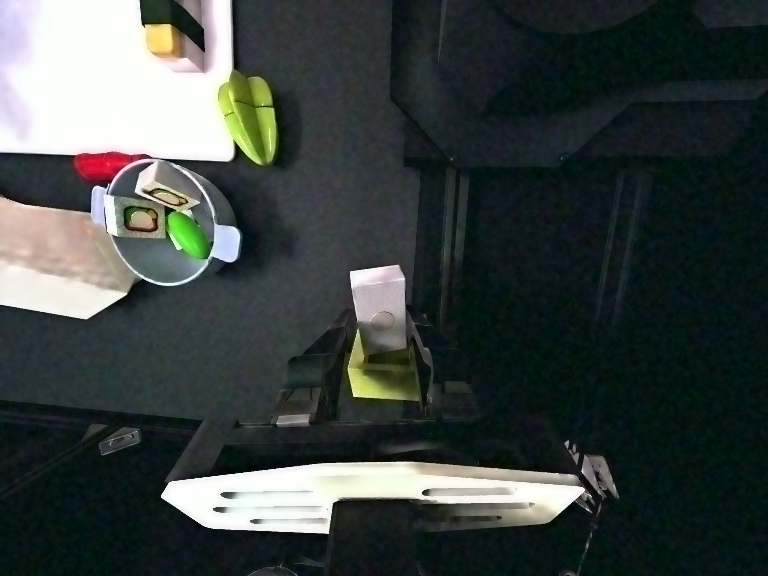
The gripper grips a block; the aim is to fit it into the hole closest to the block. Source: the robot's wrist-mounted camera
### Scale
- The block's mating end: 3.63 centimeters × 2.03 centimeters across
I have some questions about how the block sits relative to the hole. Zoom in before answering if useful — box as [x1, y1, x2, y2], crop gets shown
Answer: [280, 220, 450, 390]
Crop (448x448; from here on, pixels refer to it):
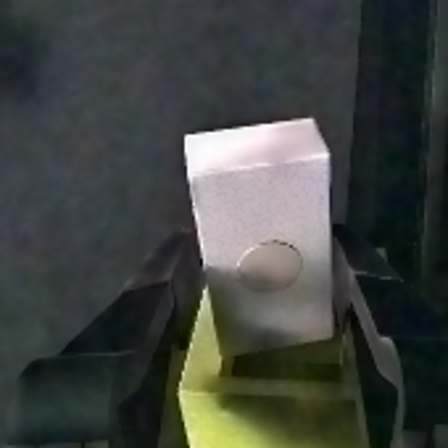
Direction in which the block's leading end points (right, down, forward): [0.07, 0.82, 0.57]
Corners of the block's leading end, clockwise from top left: (214, 311), (319, 294), (334, 339), (220, 359)
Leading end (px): (272, 325)
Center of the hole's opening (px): (282, 351)
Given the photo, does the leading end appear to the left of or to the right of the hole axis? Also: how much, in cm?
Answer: 0.27 cm left
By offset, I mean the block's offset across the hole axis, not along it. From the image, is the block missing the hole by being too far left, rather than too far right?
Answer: Yes
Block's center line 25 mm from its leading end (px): (266, 268)
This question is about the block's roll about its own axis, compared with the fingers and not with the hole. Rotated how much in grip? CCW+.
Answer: +9°
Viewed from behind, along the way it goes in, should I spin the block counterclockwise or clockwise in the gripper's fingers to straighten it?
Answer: clockwise
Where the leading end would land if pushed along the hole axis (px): (272, 328)
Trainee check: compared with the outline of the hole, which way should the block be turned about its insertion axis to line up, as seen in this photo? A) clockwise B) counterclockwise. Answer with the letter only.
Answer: A
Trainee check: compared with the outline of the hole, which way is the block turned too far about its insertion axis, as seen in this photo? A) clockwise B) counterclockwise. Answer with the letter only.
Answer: B
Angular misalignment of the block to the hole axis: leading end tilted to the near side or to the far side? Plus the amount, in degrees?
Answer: 0°
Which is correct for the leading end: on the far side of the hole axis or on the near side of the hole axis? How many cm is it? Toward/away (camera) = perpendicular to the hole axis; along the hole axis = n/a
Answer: 1.00 cm to the far side
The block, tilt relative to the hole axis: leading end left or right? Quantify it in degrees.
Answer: 1° right
